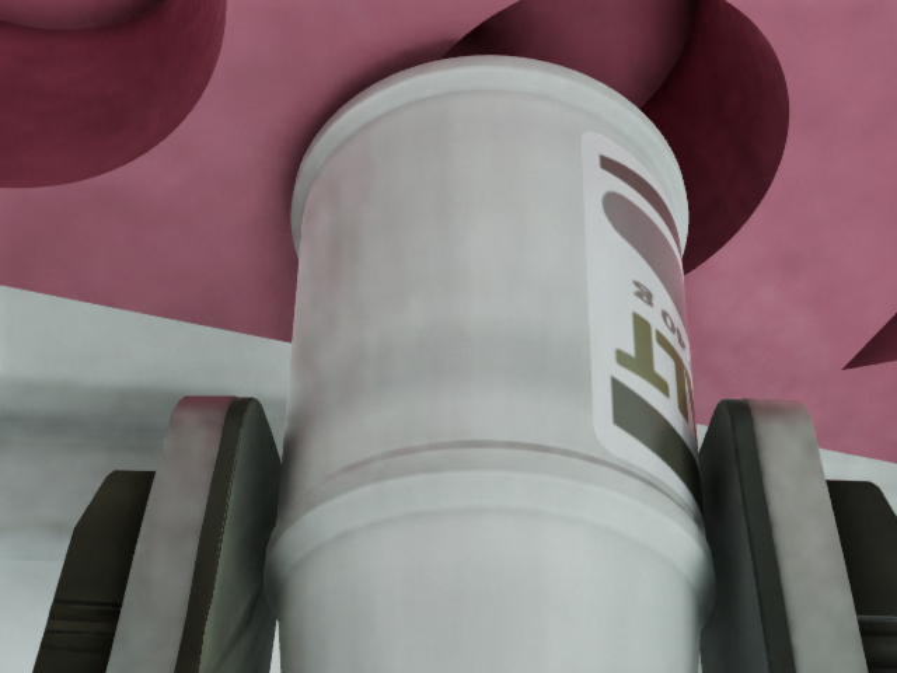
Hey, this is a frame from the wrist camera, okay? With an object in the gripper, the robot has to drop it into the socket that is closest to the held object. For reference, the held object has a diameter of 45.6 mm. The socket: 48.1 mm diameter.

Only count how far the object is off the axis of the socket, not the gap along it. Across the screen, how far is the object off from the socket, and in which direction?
13.5 mm to the left
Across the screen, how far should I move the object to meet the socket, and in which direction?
13.5 mm to the right
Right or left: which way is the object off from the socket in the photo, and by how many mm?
Left, 13.5 mm
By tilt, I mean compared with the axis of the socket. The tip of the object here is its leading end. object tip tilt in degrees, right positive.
10
